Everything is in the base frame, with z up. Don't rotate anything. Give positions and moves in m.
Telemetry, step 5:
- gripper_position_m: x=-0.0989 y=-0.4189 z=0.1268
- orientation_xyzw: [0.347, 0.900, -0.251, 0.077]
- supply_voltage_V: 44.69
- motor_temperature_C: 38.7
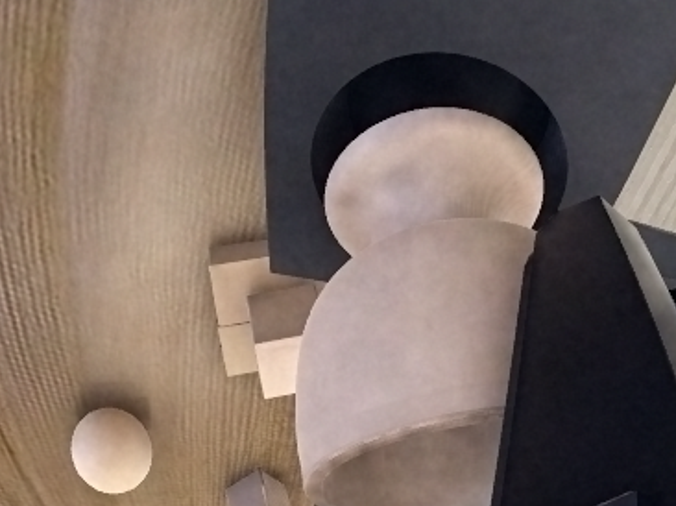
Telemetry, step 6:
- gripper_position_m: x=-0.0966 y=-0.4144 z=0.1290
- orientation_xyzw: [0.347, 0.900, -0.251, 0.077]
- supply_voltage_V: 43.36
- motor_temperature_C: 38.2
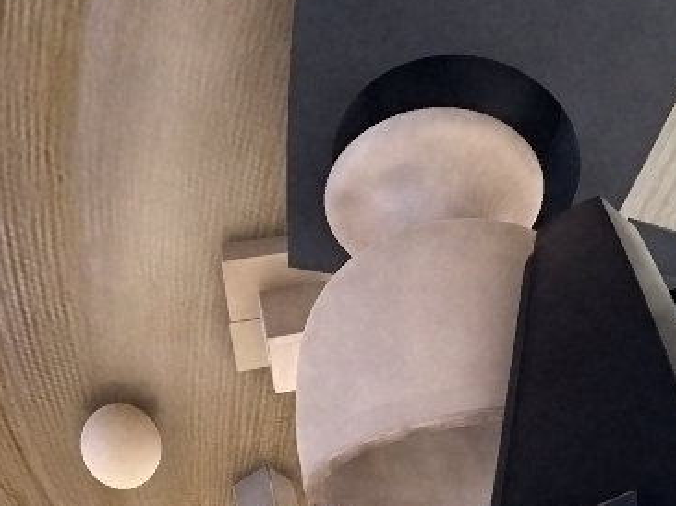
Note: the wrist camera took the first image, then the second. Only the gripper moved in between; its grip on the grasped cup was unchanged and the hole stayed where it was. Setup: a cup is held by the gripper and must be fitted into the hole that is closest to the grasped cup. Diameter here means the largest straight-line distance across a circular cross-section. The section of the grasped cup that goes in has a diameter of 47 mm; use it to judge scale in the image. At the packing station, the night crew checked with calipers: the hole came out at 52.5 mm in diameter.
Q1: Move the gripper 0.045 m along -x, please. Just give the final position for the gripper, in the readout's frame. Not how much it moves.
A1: x=-0.1416 y=-0.4144 z=0.1290
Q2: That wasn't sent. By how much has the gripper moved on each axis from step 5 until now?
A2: x=0.0023 y=0.0045 z=0.0022
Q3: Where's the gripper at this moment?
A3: x=-0.0966 y=-0.4144 z=0.1290
